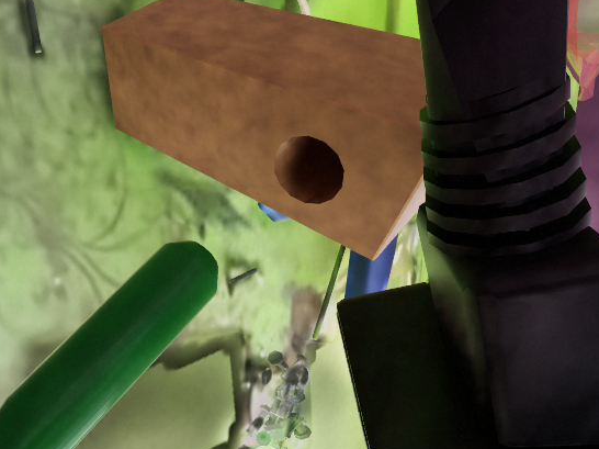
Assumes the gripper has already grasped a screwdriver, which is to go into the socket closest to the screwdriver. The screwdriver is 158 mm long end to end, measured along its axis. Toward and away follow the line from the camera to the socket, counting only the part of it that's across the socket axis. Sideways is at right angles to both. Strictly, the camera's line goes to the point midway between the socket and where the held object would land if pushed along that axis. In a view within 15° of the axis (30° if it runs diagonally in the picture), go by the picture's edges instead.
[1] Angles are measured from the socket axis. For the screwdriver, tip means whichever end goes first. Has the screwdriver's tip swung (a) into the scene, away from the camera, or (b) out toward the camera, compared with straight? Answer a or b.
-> b
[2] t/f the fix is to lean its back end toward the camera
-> true
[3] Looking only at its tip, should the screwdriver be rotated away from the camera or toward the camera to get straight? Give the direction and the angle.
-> Away from the camera, 5°
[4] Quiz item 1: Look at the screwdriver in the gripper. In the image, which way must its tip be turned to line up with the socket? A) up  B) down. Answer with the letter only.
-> B
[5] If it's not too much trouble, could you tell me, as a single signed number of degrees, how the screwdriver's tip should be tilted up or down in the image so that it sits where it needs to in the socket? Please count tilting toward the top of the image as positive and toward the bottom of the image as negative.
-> -4°
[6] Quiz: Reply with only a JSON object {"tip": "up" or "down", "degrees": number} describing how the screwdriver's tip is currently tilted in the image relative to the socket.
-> {"tip": "up", "degrees": 4}
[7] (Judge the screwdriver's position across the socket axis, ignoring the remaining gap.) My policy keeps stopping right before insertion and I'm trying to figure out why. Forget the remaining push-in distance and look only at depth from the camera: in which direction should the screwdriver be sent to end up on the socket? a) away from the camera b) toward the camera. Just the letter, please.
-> b
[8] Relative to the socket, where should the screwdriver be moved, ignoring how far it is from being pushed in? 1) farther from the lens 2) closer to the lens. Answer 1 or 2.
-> 2
